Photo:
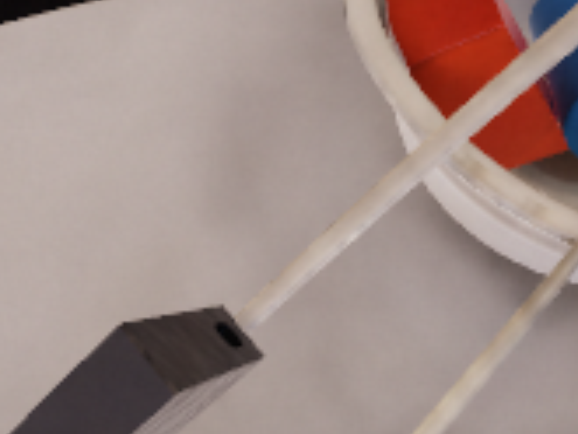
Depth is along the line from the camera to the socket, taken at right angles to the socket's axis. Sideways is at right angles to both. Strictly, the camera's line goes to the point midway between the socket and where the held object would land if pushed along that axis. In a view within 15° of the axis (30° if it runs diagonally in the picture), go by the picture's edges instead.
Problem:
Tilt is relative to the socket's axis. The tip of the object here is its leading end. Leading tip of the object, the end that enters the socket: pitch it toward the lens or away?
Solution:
Toward the lens
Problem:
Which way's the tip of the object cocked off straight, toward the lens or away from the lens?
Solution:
Away
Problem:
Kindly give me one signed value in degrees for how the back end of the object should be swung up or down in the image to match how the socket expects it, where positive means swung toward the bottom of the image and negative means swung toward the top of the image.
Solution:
+2°
